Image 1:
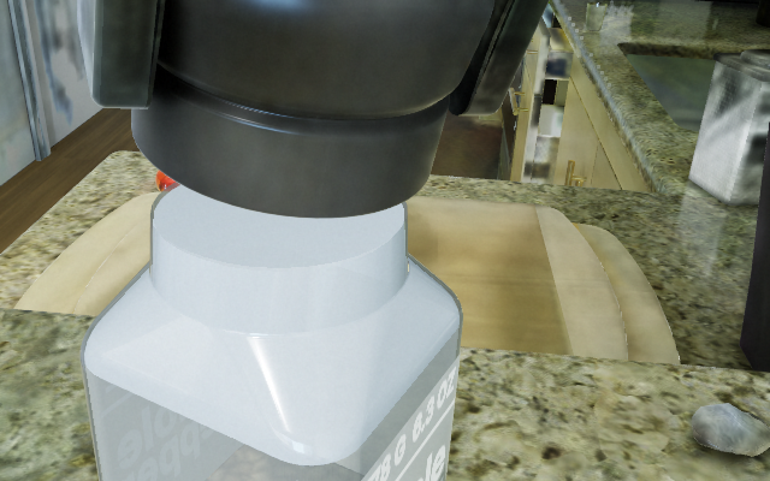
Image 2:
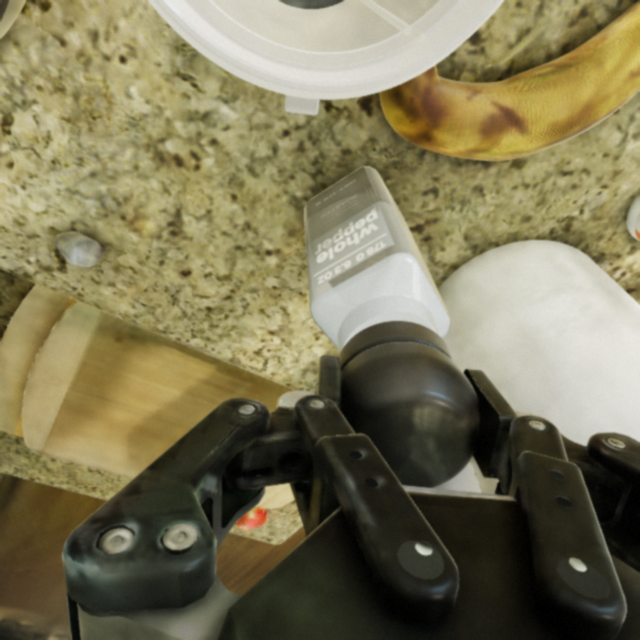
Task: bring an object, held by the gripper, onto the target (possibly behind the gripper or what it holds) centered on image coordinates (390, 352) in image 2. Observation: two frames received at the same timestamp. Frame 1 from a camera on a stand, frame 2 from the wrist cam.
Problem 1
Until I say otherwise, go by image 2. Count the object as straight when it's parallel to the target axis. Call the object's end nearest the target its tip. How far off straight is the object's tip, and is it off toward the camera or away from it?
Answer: 9°, away from the camera
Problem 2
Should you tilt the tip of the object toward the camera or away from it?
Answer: toward
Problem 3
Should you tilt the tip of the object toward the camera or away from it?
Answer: toward
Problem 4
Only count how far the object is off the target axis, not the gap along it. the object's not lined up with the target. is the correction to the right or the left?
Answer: to the right
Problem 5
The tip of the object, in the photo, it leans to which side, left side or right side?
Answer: right
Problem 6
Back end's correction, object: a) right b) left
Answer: a
